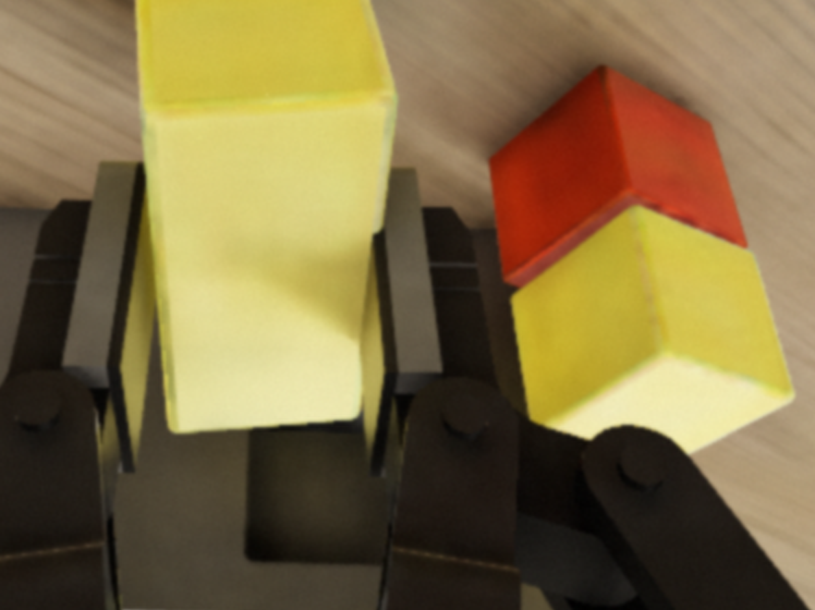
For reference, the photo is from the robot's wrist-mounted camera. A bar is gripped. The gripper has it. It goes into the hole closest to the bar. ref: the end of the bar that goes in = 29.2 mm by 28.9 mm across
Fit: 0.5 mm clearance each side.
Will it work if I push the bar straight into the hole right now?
No. Swing the bar's rear end 3 deg to the right and 8 deg nearer to the camera, pivoting on its leading end. Twist it 7 deg clockwise, as seen from its rear end. Shift the bar 15.6 mm to the right and 6.7 mm nearer to the camera. Then push it straight in.
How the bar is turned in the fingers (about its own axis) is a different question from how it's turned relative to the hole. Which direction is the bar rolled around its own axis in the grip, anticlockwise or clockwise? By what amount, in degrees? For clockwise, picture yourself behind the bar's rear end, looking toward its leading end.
7 deg anticlockwise
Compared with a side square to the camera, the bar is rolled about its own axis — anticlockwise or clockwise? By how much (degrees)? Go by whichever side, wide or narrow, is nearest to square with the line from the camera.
6 deg anticlockwise
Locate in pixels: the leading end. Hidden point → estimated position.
[256, 357]
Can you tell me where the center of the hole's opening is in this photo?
[332, 482]
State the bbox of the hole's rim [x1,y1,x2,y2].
[243, 403, 423, 567]
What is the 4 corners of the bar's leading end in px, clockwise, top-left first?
[160, 297], [333, 285], [361, 422], [169, 438]
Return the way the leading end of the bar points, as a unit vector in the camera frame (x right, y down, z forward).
[-0.02, 0.68, 0.73]
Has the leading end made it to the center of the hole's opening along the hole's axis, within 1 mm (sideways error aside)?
no
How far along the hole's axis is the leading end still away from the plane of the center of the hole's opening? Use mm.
27.2 mm
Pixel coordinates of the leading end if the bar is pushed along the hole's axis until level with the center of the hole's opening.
[250, 435]
